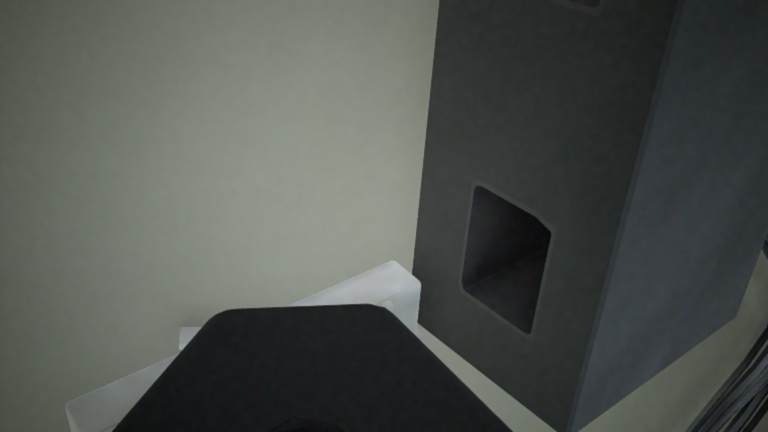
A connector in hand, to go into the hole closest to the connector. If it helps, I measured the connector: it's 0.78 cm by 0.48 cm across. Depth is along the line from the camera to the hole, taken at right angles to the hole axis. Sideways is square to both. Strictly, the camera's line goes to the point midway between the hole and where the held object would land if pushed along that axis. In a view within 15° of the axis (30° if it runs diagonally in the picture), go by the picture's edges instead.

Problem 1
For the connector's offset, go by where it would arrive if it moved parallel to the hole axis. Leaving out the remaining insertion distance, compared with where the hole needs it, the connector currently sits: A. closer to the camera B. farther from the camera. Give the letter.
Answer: B
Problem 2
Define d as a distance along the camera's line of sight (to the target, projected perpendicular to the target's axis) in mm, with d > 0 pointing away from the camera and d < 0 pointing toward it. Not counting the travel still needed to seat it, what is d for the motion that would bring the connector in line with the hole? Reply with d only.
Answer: -3.8
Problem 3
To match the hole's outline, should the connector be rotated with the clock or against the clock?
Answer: against
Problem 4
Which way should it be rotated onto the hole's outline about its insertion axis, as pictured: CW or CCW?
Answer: CCW
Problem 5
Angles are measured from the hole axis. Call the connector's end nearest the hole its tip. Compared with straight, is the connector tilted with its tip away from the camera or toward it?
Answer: It's tilted with its tip toward the camera.
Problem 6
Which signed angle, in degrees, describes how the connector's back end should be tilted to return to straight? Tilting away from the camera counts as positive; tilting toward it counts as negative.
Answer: -3°
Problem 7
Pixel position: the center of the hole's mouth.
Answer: (502, 259)
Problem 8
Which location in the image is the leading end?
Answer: (411, 301)
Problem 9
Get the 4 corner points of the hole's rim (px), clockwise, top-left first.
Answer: (475, 182), (553, 226), (530, 336), (460, 287)
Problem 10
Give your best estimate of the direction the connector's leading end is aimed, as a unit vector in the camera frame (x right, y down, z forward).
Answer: [0.79, -0.31, 0.53]
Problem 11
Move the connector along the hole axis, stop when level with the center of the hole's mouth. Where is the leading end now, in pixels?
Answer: (479, 269)
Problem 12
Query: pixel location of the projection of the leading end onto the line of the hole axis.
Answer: (433, 292)
